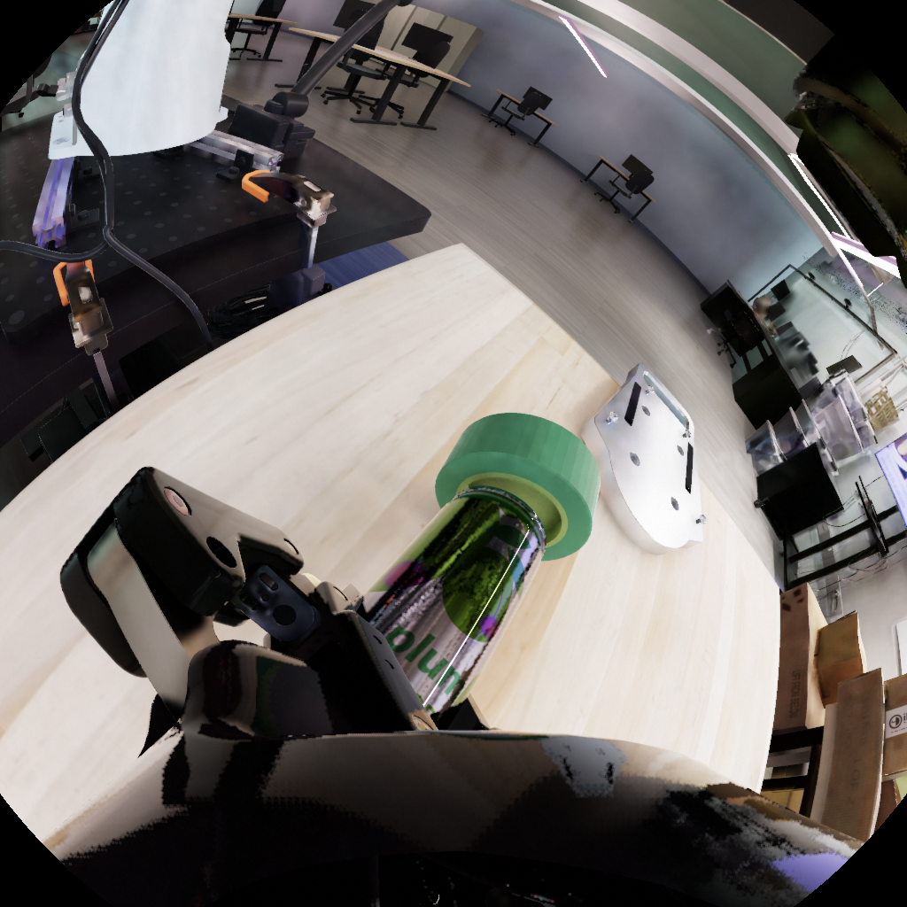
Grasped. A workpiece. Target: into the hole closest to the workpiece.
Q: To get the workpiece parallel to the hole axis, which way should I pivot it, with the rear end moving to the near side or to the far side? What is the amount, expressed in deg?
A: 11.0° to the far side

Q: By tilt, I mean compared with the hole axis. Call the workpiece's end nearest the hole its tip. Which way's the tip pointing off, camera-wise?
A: Away from the camera.

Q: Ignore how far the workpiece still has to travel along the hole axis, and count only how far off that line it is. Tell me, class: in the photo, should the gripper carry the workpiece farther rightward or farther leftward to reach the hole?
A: It should carry it farther rightward.

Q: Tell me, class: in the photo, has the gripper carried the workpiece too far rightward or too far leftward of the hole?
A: It has carried it too far leftward.

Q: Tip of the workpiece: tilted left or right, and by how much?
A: Right by 8.2°

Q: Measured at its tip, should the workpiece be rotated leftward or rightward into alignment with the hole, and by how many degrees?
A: Leftward, 8.2°

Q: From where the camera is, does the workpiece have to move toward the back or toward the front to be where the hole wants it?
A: back

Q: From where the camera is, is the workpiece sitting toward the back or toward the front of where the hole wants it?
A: front

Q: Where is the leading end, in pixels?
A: (496, 530)

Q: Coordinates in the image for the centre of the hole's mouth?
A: (510, 514)

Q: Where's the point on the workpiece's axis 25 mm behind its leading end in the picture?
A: (472, 564)

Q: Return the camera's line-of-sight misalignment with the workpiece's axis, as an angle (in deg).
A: 46.5

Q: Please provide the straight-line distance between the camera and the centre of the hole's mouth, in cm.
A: 20.2 cm

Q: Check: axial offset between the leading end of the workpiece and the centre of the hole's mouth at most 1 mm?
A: No

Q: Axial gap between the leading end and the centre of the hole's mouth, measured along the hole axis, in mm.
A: 15.2 mm

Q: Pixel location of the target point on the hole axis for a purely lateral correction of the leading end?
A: (500, 538)

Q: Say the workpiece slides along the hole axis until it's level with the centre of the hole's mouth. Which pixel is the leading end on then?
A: (505, 507)

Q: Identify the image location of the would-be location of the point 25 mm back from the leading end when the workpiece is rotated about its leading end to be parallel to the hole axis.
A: (477, 573)
